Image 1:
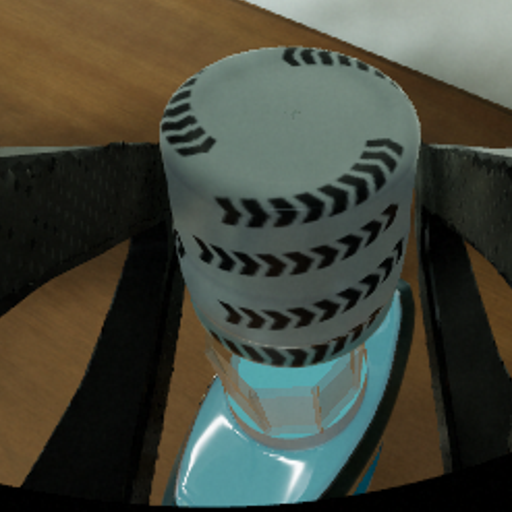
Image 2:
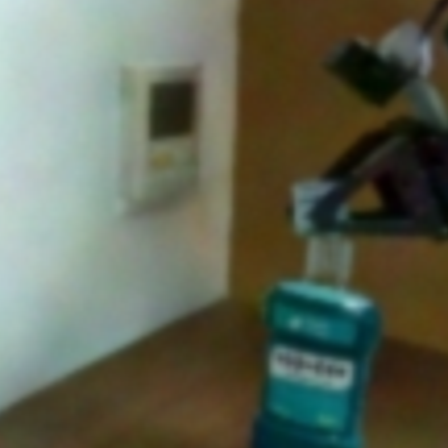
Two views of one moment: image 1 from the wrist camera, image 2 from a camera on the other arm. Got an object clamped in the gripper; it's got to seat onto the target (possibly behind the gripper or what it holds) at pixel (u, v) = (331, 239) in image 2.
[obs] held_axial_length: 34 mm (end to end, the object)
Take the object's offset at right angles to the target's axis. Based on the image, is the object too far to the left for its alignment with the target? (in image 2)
Yes
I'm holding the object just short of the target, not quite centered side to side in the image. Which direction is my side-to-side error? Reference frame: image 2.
Leftward.
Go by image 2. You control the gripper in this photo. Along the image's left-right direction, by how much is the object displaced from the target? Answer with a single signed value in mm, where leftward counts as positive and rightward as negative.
+5.8 mm
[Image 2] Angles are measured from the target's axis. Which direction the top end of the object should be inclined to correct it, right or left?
It should be inclined to the right.
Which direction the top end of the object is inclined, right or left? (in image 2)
It is inclined to the left.
